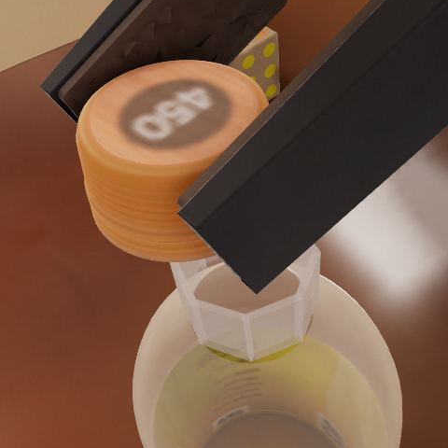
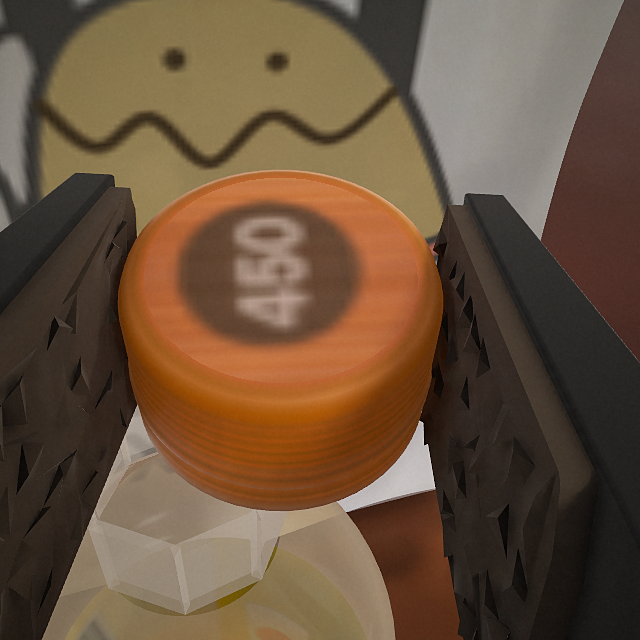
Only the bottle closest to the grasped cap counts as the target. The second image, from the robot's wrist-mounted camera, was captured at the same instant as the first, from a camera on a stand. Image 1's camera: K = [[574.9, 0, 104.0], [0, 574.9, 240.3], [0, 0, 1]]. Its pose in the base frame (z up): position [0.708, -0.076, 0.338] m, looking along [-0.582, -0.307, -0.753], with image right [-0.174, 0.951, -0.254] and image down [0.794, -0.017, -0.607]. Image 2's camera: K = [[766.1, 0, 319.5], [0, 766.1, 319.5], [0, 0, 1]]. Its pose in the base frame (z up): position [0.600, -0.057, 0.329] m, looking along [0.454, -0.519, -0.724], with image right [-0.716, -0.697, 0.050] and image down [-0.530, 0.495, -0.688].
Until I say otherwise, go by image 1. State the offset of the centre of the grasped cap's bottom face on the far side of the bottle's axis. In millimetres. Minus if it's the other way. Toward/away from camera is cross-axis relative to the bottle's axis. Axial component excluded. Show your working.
Image 1: lower end at (178, 194), bottle at (242, 257)
Image 2: lower end at (282, 380), bottle at (179, 452)
Let g be the gap along the axis, d the offset away from image 1's camera, and s the offset to the right in image 1
s ≈ -9.1 mm
In image 1 it looks 12.4 mm out along the axis: 0.59 g + 0.81 d + 0.06 s = 12.4
In image 2 it looks 6.0 mm out along the axis: 0.56 g - 0.6 d - 0.57 s = 6.0
Solving: g = 10.4 mm, d = 8.4 mm
Answer: 8.4
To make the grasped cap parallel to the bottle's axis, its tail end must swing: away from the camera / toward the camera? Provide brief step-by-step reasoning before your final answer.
Lower end at (178, 194)
10 mm back along its center line: (174, 152)
If it were straight, that would be at (169, 155)
The difference has a component of 1.6 px away from the camera
At about 4.1 px/mm, that's 1.6 / 4.1 = 0.4 mm
Its tail end leans asin(0.4 / 10) = 2° that way, so its lower end points toward the camera
Answer: toward
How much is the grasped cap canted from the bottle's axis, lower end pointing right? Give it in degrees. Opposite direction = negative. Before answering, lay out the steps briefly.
Lower end at (178, 194)
10 mm back along its center line: (174, 152)
If it were straight, that would be at (169, 155)
The difference has a component of 5.3 px right
At about 6.03 px/mm, that's 5.3 / 6.03 = 0.9 mm
Its tail end leans asin(0.9 / 10) = 5° that way, so its lower end points left
Answer: -5
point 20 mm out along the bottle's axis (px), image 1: (233, 182)
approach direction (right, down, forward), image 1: [0.25, 0.61, 0.75]
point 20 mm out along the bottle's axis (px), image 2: (162, 340)
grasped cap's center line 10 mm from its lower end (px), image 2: (282, 326)
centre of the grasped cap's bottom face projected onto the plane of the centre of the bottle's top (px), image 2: (281, 434)
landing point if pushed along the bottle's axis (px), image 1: (187, 230)
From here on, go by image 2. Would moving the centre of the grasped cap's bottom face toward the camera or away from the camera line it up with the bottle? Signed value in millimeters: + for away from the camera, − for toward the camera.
-1.6
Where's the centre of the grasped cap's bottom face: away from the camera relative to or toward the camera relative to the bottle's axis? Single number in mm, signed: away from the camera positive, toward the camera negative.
1.6
